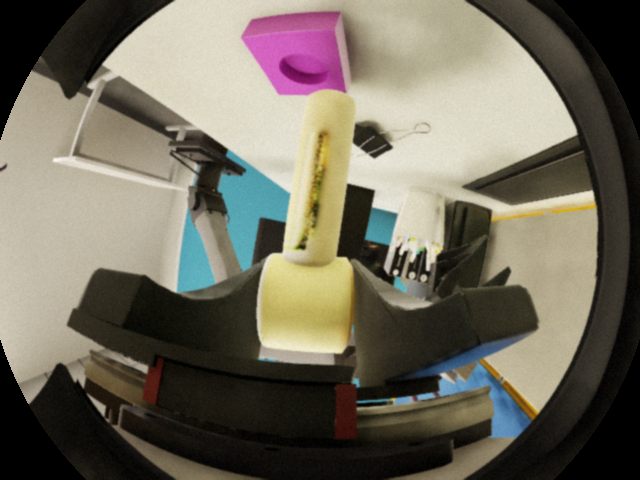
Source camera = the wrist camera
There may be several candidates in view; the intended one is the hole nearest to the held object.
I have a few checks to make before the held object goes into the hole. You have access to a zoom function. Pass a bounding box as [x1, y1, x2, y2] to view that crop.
[80, 0, 430, 350]
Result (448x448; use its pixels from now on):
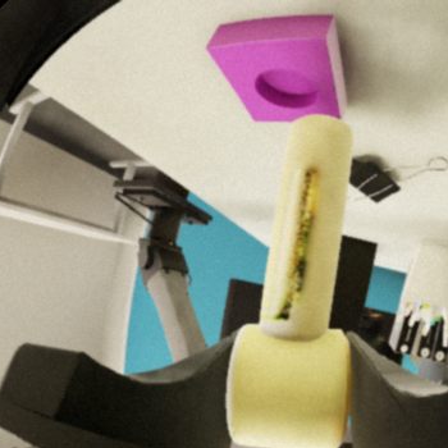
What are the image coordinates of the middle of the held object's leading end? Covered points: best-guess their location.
(321, 127)
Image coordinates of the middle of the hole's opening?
(286, 90)
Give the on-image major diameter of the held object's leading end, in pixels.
60 px
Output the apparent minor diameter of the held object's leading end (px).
27 px
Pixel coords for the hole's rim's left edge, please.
(254, 83)
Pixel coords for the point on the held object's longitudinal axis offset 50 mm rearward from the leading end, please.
(311, 225)
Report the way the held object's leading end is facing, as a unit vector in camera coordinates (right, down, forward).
[0.10, -0.99, -0.11]
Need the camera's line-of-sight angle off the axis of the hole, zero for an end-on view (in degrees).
52.1 degrees
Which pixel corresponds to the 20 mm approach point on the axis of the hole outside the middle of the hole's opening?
(277, 118)
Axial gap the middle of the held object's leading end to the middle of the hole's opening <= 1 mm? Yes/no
no
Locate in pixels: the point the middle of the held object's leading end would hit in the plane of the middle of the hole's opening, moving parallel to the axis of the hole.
(330, 92)
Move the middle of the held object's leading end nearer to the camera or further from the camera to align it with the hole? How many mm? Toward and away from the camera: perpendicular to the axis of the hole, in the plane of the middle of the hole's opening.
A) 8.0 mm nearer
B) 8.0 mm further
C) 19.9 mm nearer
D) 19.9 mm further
B
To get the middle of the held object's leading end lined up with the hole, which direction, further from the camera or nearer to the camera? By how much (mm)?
further, 8.0 mm
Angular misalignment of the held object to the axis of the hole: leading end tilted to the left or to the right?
left
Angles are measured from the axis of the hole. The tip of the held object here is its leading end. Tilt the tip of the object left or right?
Right
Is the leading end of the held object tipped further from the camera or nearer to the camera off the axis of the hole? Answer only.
nearer
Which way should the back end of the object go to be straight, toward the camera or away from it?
Toward the camera, by 3.1°.
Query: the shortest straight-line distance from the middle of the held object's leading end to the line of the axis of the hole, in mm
23.9 mm
